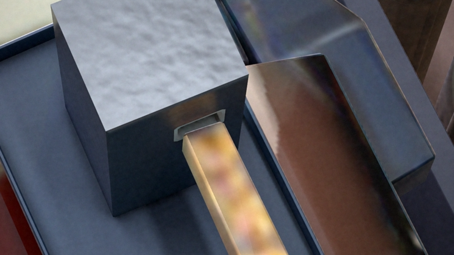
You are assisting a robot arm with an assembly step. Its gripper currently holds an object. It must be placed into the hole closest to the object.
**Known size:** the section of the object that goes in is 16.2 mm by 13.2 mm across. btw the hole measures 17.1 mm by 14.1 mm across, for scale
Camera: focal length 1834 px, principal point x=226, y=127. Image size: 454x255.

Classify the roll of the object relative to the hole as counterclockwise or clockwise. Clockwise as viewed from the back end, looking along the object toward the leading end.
clockwise
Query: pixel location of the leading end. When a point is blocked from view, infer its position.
x=201, y=134
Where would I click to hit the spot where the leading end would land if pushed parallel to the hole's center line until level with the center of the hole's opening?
x=197, y=126
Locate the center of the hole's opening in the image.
x=199, y=125
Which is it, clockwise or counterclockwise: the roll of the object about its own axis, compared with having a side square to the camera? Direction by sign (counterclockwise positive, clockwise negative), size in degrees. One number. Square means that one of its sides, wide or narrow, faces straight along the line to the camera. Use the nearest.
-14
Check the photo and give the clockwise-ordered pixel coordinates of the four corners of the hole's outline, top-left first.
x=177, y=128, x=222, y=110, x=220, y=122, x=177, y=140
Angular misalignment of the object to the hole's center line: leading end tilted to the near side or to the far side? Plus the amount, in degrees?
8° to the far side
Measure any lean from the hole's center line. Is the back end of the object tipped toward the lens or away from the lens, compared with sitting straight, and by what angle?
Toward the lens, 8°
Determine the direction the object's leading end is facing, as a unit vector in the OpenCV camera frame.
[-0.39, -0.83, 0.40]
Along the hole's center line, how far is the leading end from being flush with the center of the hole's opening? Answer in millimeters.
3 mm
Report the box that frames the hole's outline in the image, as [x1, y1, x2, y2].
[177, 110, 222, 140]
